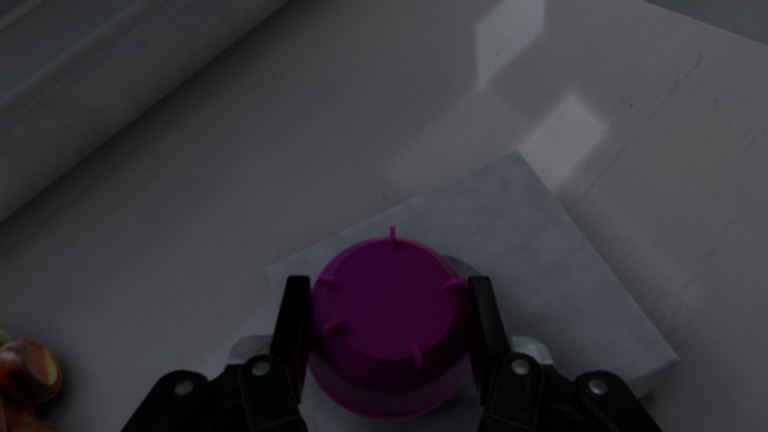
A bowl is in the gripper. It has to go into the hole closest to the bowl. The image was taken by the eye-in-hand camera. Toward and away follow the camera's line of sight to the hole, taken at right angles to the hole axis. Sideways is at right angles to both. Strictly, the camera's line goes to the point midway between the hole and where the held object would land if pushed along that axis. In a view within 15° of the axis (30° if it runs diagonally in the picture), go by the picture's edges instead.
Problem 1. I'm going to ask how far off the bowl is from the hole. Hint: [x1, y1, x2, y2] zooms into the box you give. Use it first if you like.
[210, 32, 610, 432]
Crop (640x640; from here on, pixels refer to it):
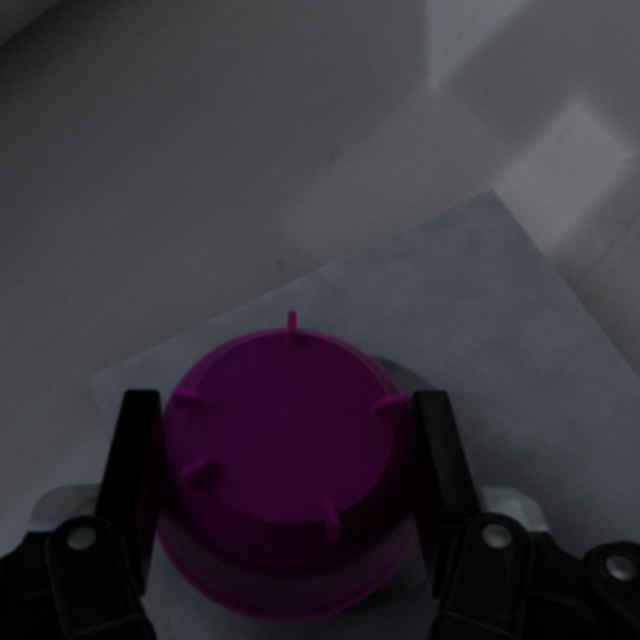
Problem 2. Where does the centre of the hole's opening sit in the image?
[335, 472]
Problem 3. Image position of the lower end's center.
[284, 481]
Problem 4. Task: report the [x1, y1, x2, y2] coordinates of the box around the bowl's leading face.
[148, 362, 419, 622]
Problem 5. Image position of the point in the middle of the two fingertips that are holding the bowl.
[285, 413]
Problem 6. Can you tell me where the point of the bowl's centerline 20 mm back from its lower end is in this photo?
[288, 446]
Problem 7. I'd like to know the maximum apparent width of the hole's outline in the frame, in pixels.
271
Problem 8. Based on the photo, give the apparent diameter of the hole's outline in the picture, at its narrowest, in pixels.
257
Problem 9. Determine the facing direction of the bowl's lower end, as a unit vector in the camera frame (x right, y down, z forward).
[-0.03, 0.54, 0.84]
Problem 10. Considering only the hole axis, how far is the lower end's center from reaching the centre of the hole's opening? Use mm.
13.6 mm
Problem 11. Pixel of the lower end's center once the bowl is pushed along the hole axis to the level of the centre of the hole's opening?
[295, 501]
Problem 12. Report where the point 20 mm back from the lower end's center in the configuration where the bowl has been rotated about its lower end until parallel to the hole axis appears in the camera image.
[266, 447]
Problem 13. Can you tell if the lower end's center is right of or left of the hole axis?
left
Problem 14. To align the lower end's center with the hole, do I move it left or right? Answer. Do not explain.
right
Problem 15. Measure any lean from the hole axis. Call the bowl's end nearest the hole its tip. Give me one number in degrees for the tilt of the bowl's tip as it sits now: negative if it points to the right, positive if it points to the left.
+12°
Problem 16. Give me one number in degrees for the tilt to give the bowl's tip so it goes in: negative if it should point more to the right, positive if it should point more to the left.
-12°
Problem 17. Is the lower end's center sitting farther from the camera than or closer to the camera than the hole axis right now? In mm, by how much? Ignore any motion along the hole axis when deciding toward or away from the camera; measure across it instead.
2.4 mm closer
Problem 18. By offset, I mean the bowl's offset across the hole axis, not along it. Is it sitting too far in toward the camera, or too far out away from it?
Too far in toward the camera
